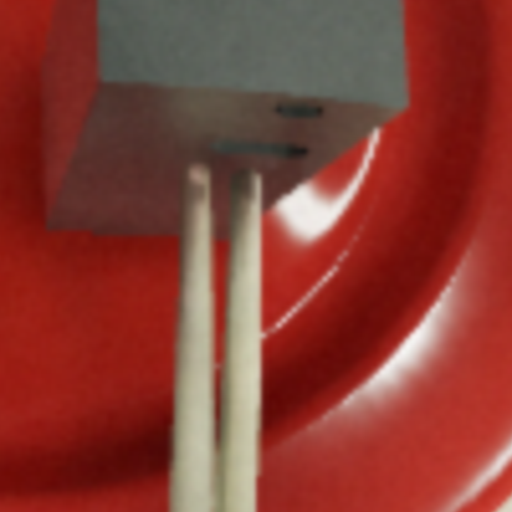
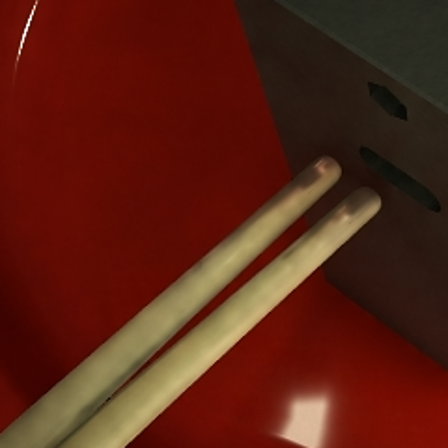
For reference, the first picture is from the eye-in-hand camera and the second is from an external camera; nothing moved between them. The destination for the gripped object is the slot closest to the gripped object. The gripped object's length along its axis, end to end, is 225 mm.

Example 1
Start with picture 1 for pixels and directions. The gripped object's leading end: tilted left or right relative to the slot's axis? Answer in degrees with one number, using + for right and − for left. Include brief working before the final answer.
Leading end at (220, 168)
30 mm back along its center line: (217, 382)
If it were straight, that would be at (223, 387)
The difference has a component of 5.0 px left
At about 7.76 px/mm, that's 5.0 / 7.76 = 0.6 mm
Its tail end leans asin(0.6 / 30) = 1° that way, so its leading end points right
Final answer: 1

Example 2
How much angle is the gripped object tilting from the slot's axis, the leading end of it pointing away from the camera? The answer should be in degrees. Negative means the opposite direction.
9

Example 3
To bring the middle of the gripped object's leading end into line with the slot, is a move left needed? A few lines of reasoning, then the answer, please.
Leading end at (220, 168), slot at (259, 148)
Gap along the axis ≈ 3.0 mm
Pushed straight in, it lands at (219, 147)
Its miss has a component of 39.8 px left
Scale that way ≈ 7.69 px/mm
Offset = 39.8 / 7.69 = 5.2 mm
Final answer: no

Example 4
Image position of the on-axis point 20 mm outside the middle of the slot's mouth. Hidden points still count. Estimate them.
(262, 292)

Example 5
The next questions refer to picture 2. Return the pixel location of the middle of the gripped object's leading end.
(354, 178)

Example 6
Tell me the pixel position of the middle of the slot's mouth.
(399, 179)

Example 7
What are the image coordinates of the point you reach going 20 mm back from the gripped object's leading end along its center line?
(240, 281)

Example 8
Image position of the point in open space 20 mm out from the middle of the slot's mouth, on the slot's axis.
(296, 298)

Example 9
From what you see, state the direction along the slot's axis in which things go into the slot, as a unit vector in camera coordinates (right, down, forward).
[0.62, -0.73, 0.28]

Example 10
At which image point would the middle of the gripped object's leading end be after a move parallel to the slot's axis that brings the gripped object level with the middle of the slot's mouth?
(369, 161)

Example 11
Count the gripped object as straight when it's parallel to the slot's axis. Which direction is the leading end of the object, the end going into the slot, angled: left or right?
right

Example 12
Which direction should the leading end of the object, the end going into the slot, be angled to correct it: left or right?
left

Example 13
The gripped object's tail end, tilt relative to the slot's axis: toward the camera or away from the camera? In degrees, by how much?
7° toward

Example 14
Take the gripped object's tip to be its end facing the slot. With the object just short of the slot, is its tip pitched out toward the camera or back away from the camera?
Back away from the camera
